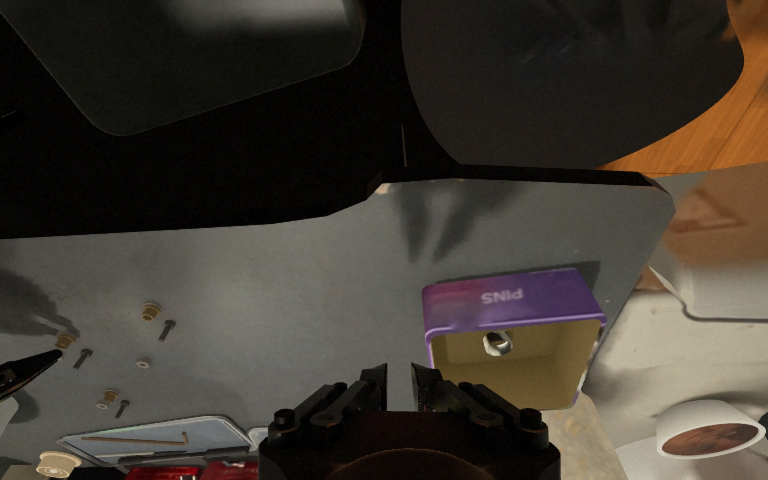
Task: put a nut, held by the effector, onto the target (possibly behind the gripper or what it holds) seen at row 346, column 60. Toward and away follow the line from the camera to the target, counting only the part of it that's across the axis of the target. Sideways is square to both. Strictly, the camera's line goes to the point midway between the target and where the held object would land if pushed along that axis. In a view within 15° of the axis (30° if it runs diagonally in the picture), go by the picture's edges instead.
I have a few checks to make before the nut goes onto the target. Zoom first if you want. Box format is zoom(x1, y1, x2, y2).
zoom(20, 300, 120, 400)
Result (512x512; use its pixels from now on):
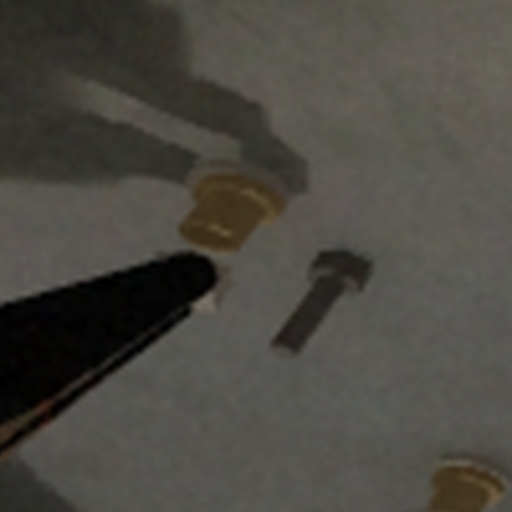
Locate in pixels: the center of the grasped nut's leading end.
(196, 267)
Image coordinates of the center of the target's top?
(209, 237)
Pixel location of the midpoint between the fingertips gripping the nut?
(215, 269)
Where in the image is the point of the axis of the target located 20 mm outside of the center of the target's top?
(129, 337)
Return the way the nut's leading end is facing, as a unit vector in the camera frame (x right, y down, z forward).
[0.03, -0.69, 0.73]
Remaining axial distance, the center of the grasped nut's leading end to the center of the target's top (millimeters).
8 mm
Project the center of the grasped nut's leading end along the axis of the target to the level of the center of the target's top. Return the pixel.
(226, 230)
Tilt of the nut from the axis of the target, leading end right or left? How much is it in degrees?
left, 2°
